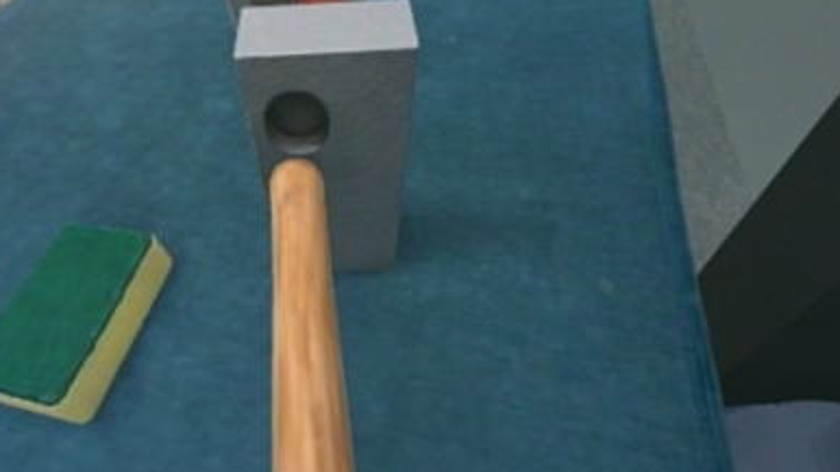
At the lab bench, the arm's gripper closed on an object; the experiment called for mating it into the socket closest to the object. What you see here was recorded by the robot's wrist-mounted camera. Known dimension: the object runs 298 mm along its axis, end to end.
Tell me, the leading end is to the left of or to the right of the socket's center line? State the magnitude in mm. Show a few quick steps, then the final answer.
Leading end at (297, 183), socket at (296, 124)
Gap along the axis ≈ 22.4 mm
Pushed straight in, it lands at (298, 144)
Its miss has a component of 2.1 px to the right
Scale that way ≈ 2.41 px/mm
Offset = 2.1 / 2.41 = 0.9 mm
Answer: Right, 0.9 mm

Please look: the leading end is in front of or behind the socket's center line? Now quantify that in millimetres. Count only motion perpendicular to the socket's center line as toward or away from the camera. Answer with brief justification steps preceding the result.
Leading end at (297, 183), socket at (296, 124)
Gap along the axis ≈ 22.4 mm
Pushed straight in, it lands at (298, 144)
Its miss has a component of 20.4 px away from the viewer
Scale that way ≈ 1.85 px/mm
Offset = 20.4 / 1.85 = 11.0 mm
Answer: Behind, 11.0 mm

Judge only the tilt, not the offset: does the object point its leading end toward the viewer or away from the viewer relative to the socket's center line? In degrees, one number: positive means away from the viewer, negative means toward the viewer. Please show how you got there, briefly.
If it were straight, the object would be seen about 46° from end-on
It's seen about 41° from end-on
Its back end leans 46 - 41 = 5° toward the viewer, so its leading end points away from the viewer
Answer: +5

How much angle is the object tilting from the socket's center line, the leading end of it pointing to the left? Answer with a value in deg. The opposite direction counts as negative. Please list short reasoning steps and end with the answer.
Leading end at (297, 183)
50 mm back along its center line: (302, 283)
If it were straight, that would be at (293, 291)
The difference has a component of 8.9 px to the right
At about 3.01 px/mm, that's 8.9 / 3.01 = 3.0 mm
Its back end leans asin(3.0 / 50) = 3° that way, so its leading end points to the left
Answer: +3

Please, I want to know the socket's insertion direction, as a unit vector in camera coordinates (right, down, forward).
[-0.01, -0.80, 0.60]
